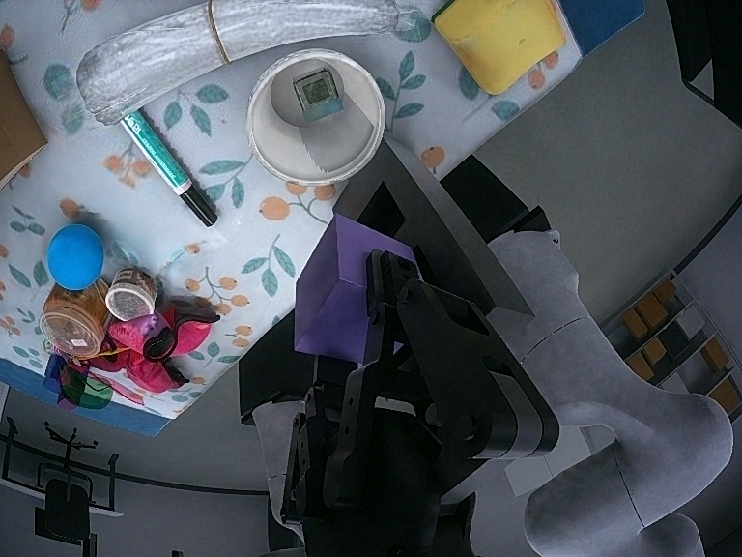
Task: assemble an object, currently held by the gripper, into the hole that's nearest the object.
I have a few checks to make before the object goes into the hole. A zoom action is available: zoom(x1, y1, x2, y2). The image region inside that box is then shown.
zoom(280, 170, 550, 440)
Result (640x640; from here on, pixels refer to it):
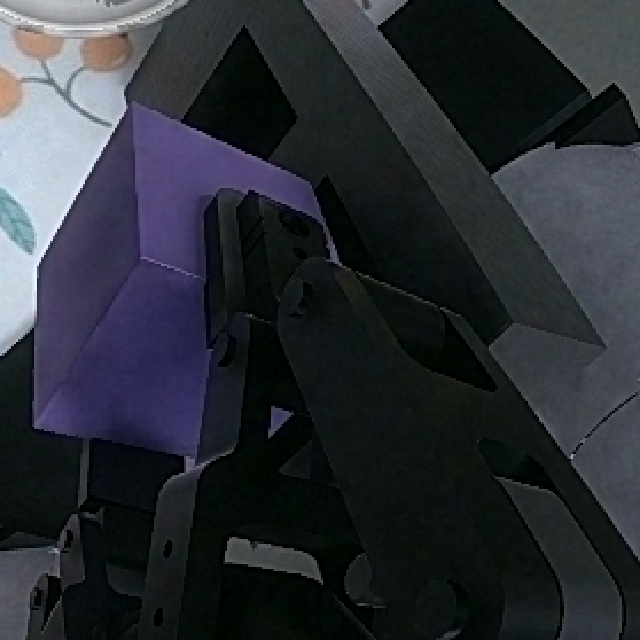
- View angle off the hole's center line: 51°
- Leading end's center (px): (280,322)
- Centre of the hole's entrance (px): (297,327)
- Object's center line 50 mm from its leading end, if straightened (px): (84,280)
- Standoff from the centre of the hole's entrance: 5.1 mm
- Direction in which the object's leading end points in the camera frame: [0.86, 0.28, 0.41]
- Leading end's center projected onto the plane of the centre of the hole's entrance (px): (296,326)

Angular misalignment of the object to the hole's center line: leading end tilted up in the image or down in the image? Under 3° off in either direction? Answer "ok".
Down

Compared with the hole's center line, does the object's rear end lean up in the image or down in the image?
Up

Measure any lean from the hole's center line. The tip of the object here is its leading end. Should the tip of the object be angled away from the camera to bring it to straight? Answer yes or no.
yes

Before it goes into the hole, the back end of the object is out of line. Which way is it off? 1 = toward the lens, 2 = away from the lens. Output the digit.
2
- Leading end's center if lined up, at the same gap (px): (280,323)
